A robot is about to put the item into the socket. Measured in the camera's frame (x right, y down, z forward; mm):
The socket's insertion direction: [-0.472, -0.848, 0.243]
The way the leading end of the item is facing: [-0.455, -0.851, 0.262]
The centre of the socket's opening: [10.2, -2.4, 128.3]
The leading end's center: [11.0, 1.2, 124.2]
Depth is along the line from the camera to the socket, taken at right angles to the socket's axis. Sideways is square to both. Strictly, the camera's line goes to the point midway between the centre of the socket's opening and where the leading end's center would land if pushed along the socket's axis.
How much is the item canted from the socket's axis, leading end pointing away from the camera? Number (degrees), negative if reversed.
1

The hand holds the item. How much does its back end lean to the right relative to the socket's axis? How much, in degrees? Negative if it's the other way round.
-1

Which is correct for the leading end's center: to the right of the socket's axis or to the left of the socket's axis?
Left

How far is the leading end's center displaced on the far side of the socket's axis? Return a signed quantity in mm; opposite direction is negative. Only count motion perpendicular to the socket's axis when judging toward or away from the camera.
-3
